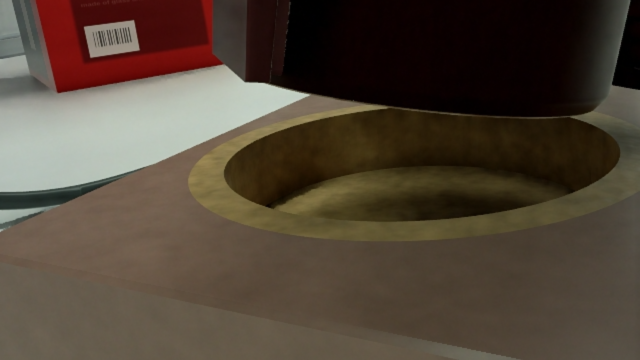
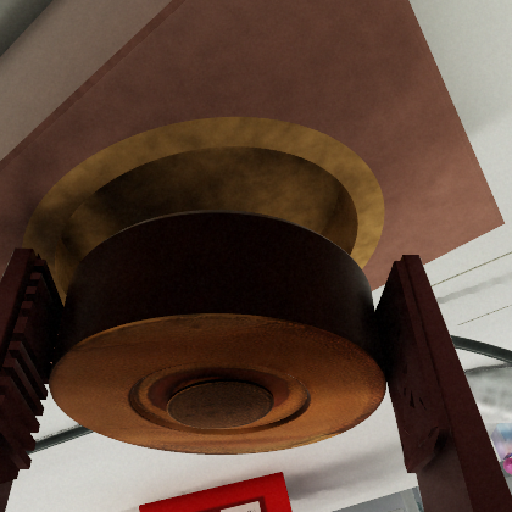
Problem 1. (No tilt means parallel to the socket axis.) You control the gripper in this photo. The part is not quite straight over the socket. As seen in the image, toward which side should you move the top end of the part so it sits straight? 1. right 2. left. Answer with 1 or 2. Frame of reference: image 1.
2

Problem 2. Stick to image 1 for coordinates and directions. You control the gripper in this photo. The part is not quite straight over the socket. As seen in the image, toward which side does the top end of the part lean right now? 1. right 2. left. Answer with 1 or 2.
1

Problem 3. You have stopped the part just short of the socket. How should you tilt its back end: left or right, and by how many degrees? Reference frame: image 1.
Left, 11°

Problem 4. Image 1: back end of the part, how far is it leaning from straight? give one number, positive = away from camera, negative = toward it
+4°

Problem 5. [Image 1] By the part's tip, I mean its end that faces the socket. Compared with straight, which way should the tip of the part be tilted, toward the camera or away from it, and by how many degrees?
Away from the camera, 4°

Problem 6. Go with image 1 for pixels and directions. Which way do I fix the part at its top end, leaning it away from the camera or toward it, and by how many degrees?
Toward the camera, 4°
